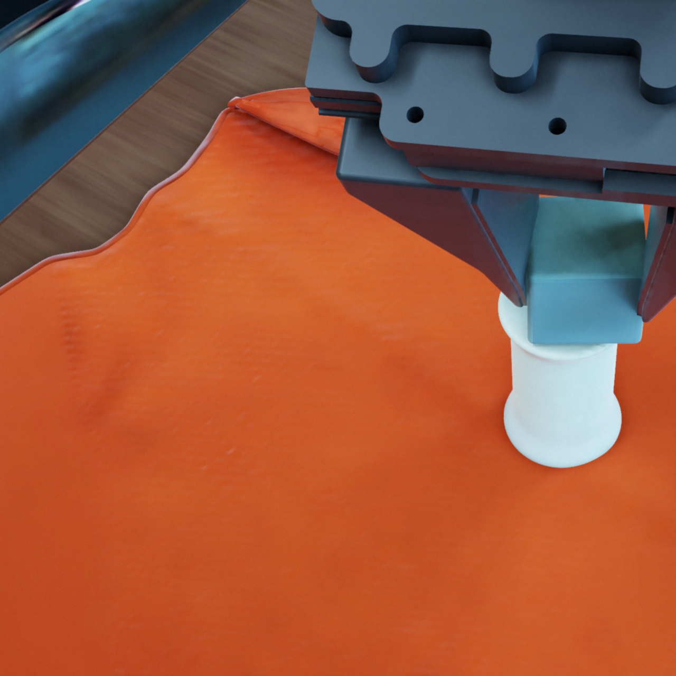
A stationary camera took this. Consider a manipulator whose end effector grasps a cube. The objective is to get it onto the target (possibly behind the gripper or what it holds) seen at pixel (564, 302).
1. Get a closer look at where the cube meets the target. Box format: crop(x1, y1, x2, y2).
crop(376, 190, 676, 490)
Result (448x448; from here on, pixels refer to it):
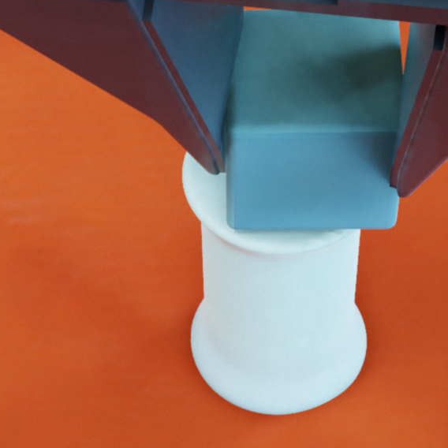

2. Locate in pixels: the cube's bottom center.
[308, 169]

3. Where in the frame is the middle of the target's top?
[281, 168]

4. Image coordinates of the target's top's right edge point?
[383, 171]

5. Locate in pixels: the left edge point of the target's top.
[181, 164]

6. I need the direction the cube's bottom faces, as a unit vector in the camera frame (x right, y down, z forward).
[0.13, 0.60, 0.79]

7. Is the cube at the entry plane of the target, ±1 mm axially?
yes

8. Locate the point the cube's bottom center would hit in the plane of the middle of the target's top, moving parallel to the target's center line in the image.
[308, 171]

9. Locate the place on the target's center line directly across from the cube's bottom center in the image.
[281, 165]

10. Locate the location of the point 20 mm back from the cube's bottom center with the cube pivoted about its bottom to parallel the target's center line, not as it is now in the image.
[312, 82]

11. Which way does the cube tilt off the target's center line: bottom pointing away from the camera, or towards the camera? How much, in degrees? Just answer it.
towards, 1°

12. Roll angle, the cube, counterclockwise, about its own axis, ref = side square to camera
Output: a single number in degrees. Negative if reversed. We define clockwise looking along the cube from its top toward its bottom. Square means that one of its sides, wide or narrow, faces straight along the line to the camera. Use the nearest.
4

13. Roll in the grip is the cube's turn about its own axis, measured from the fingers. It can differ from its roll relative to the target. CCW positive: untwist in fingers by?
-9°

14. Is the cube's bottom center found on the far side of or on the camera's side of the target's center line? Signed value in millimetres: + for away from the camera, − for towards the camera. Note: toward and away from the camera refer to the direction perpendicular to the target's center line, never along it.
-0.5

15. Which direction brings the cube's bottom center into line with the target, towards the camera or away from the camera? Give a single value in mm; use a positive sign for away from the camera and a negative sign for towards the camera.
0.5
